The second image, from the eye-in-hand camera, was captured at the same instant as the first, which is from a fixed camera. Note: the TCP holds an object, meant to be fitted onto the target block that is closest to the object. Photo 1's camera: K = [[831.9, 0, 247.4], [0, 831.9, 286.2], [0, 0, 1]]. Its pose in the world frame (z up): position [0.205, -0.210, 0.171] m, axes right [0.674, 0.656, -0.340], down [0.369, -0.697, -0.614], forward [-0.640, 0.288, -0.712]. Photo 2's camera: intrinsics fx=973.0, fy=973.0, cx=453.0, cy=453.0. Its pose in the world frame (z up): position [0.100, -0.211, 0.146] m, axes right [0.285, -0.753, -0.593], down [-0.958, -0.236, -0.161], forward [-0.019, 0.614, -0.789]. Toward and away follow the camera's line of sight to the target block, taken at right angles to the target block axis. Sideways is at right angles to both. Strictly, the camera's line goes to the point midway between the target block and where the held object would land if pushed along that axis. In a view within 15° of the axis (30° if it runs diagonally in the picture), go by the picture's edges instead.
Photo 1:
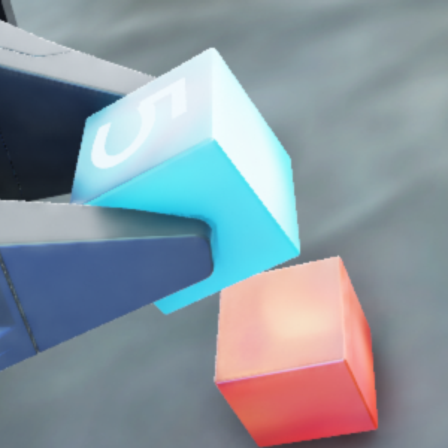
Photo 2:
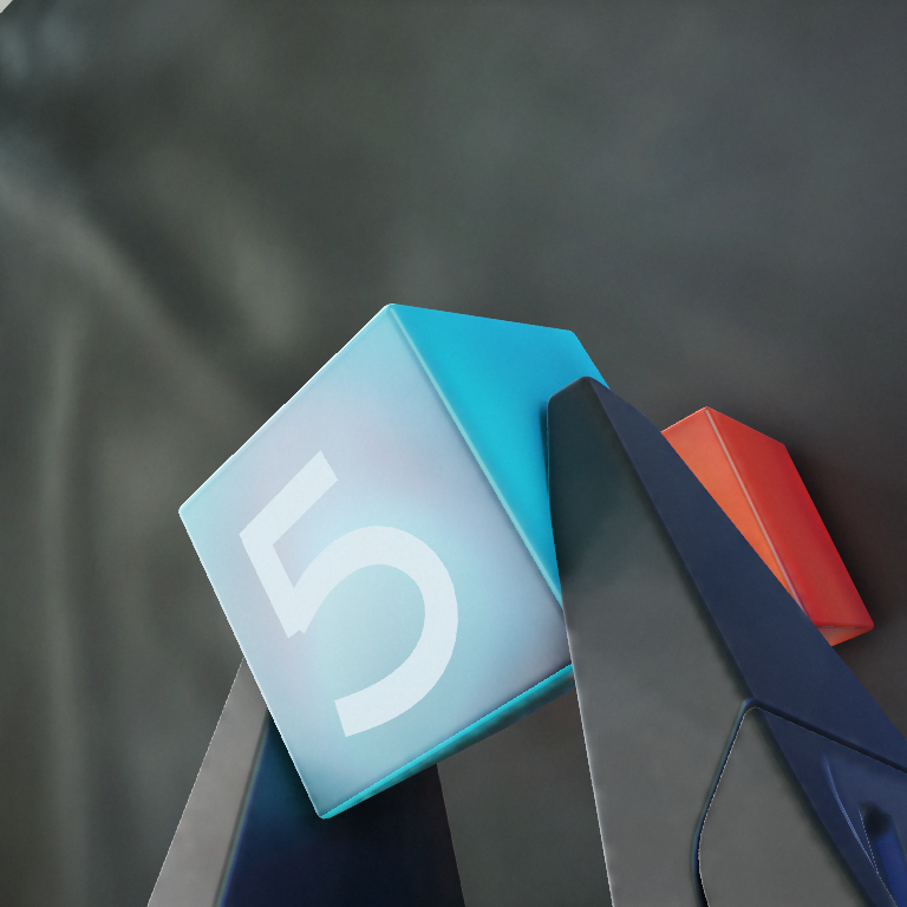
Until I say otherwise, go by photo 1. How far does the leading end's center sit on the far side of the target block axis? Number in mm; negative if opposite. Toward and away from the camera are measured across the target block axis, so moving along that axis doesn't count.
-1.5

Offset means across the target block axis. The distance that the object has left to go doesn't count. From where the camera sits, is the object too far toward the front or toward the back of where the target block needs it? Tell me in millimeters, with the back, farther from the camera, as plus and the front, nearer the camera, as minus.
-1.5 mm

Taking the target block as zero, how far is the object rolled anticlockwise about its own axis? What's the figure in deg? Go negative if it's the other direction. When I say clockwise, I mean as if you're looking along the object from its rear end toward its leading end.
+5.4

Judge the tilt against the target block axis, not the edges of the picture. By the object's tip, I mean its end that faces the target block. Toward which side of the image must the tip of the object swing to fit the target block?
Left

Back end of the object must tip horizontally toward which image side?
Right

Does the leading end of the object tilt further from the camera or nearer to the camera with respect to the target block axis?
Nearer

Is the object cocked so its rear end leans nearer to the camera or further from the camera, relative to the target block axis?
Further

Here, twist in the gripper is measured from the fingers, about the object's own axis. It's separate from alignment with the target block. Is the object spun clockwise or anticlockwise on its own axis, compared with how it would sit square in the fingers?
Anticlockwise

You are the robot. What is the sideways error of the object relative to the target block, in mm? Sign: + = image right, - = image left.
-0.8 mm
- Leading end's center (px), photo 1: (230, 235)
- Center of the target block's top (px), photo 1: (278, 316)
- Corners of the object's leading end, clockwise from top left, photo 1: (171, 217), (291, 158), (302, 256), (164, 317)
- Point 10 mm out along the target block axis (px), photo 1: (263, 289)
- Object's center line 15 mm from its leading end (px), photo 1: (188, 183)
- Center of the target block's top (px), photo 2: (652, 560)
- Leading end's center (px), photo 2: (540, 533)
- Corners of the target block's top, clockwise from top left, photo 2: (521, 507), (707, 401), (813, 625), (597, 716)
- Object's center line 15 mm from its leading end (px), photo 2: (458, 549)
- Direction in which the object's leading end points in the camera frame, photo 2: [0.56, -0.03, 0.82]
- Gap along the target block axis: 30.0 mm
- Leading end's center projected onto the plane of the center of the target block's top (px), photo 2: (663, 555)
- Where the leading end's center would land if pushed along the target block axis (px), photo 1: (277, 322)
